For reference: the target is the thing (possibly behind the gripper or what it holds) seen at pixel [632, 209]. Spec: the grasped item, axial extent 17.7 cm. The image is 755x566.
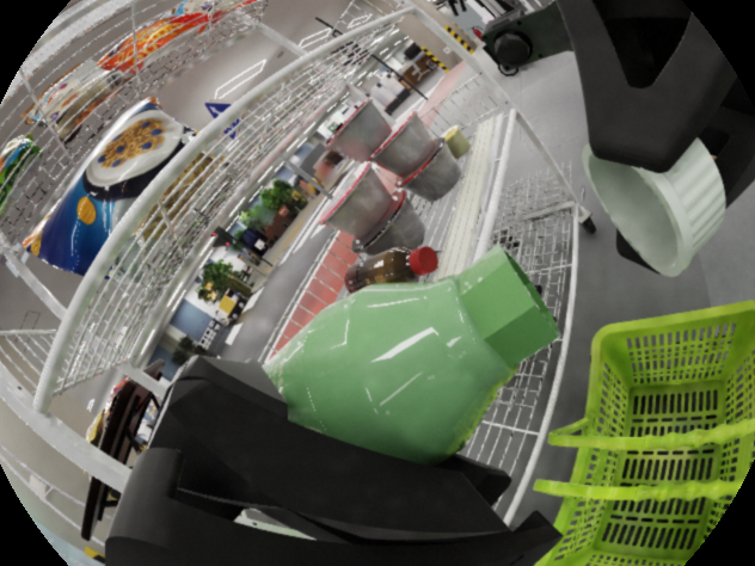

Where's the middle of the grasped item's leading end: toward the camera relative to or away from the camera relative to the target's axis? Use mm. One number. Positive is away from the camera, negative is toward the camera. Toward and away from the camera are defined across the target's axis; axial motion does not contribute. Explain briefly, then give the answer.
Leading end at (532, 290), target at (632, 209)
Gap along the axis ≈ 28.5 mm
Pushed straight in, it lands at (624, 217)
Its miss has a component of 10.8 px away from the camera
Scale that way ≈ 1.51 px/mm
Offset = 10.8 / 1.51 = 7.2 mm
Answer: +7.2
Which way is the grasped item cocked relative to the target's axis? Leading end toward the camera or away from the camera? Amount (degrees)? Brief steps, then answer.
If it were straight, the grasped item would be seen about 93° from end-on
It's seen about 94° from end-on
Its tail end leans 94 - 93 = 1° away from the camera, so its leading end points toward the camera
Answer: toward, 1°
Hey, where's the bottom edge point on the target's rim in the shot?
(669, 268)
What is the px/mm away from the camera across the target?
1.7
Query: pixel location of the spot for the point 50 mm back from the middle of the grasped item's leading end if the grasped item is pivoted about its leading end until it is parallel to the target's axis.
(381, 385)
